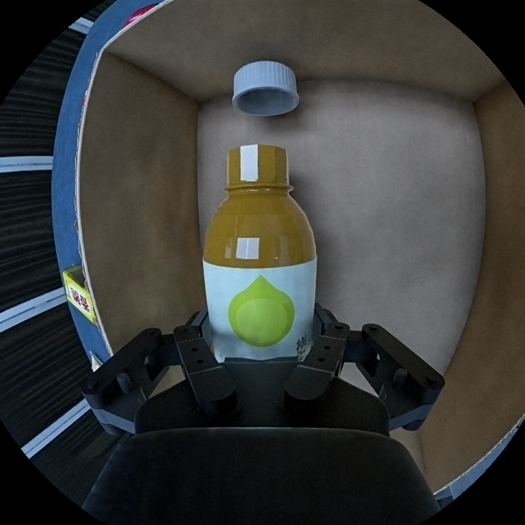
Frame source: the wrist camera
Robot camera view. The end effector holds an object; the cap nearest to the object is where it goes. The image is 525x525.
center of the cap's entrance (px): [265, 103]
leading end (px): [257, 153]
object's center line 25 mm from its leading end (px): [258, 195]
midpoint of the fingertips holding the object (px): [261, 317]
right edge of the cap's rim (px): [295, 103]
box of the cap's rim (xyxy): [236, 88, 295, 114]
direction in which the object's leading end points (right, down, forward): [-0.02, -0.97, -0.23]
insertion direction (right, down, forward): [-0.03, -0.97, -0.24]
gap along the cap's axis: 3.7 cm
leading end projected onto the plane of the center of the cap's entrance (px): [255, 101]
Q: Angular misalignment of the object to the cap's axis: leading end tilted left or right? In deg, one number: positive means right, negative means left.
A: 1
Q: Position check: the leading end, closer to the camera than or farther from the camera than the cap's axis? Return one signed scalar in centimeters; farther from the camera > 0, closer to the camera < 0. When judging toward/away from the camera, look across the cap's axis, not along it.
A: -0.3
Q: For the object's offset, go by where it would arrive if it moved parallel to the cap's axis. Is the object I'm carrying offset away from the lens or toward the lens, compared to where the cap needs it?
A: It's offset toward the lens.
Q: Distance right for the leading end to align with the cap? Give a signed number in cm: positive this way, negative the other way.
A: 0.6
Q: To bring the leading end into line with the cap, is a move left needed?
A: no
